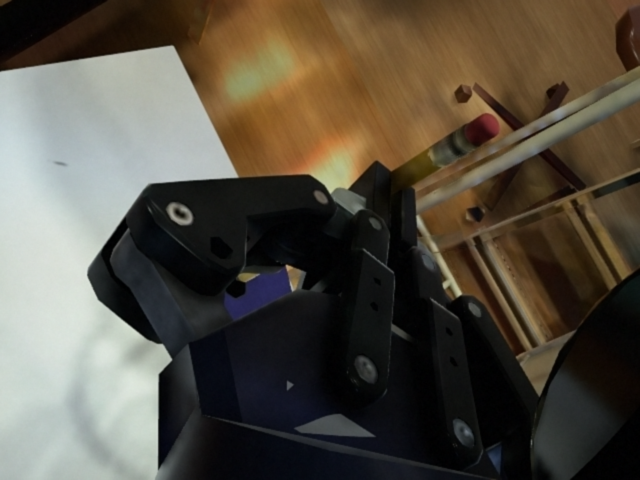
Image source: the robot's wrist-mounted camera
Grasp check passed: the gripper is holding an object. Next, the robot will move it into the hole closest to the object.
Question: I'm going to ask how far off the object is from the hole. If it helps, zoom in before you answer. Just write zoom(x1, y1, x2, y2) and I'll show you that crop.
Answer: zoom(180, 230, 280, 330)
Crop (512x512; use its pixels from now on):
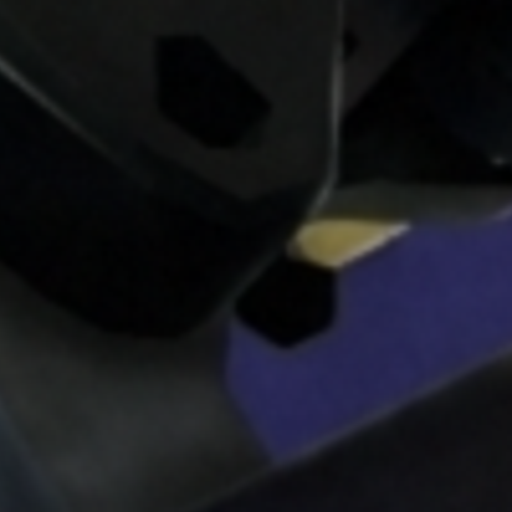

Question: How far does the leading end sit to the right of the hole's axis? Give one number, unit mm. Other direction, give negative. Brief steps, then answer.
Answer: Leading end at [289, 253], hole at [285, 291]
Gap along the axis ≈ 12.1 mm
Pushed straight in, it lands at [251, 281]
Its miss has a component of 34.4 px to the left
Scale that way ≈ 8.63 px/mm
Offset = 34.4 / 8.63 = 4.0 mm
=> -4.0

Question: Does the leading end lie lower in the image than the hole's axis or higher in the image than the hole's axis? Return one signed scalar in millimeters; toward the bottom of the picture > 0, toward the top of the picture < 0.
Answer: -0.6

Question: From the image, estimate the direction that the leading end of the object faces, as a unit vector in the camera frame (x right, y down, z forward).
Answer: [-0.50, 0.29, 0.82]

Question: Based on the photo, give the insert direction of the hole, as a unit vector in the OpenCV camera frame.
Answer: [-0.47, 0.32, 0.82]

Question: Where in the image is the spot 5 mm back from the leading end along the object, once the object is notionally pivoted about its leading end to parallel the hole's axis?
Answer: [306, 241]

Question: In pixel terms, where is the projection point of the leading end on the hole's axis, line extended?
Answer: [324, 263]
